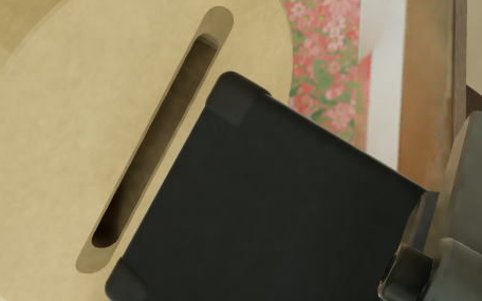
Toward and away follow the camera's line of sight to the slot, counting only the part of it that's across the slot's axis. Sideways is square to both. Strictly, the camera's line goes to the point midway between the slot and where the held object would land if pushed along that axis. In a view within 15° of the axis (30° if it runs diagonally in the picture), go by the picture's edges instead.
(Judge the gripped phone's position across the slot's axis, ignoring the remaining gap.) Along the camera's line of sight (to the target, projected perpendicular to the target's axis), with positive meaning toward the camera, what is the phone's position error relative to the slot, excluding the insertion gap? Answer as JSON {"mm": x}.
{"mm": 8.1}

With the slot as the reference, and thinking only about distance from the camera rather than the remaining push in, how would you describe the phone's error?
Closer to the camera than the target

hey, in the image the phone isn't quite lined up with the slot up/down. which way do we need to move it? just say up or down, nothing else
up

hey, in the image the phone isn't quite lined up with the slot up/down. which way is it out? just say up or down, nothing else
down
